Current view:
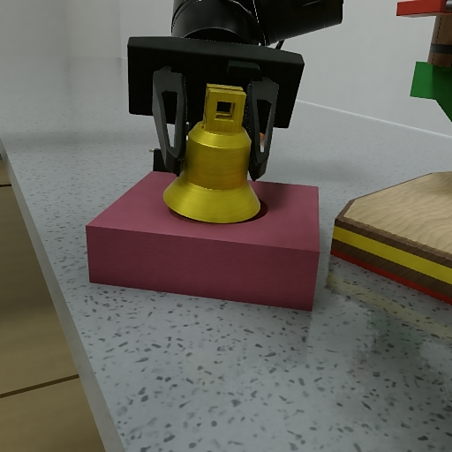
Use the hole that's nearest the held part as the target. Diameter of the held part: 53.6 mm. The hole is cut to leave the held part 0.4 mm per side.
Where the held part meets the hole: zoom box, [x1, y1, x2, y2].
[90, 60, 340, 310]
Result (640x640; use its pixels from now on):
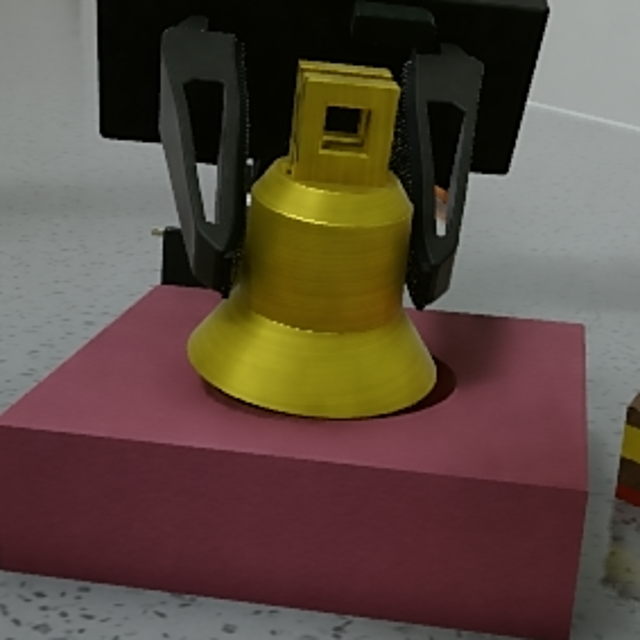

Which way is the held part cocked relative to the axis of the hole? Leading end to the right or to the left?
Left

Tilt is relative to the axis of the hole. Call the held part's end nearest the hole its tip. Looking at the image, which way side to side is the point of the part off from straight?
Left

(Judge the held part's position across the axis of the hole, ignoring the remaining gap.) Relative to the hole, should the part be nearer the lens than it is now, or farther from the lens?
Farther

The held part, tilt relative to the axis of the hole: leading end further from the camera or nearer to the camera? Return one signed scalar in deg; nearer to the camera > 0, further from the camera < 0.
-6.7

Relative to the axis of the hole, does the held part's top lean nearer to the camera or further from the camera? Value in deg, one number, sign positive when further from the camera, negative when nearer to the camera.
-6.7

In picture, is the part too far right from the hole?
No

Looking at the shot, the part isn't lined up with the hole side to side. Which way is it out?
Left

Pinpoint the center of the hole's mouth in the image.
(332,373)

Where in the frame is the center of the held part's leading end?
(312,357)

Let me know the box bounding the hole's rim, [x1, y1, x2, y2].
[206, 334, 456, 420]

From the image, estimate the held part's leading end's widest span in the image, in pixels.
251 px

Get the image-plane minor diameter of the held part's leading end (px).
109 px

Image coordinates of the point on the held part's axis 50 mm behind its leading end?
(341,127)

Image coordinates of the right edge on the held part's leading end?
(436,371)

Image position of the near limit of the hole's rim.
(331,419)

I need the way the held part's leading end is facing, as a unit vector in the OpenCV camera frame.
[-0.13, 0.87, 0.48]

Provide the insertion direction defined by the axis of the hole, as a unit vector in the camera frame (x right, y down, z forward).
[-0.04, 0.92, 0.38]

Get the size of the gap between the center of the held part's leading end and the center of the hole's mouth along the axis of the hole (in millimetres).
5 mm

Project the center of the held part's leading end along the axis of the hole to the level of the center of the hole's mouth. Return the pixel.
(312,377)

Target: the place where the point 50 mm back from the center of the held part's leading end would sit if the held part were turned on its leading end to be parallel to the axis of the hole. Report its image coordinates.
(321,119)
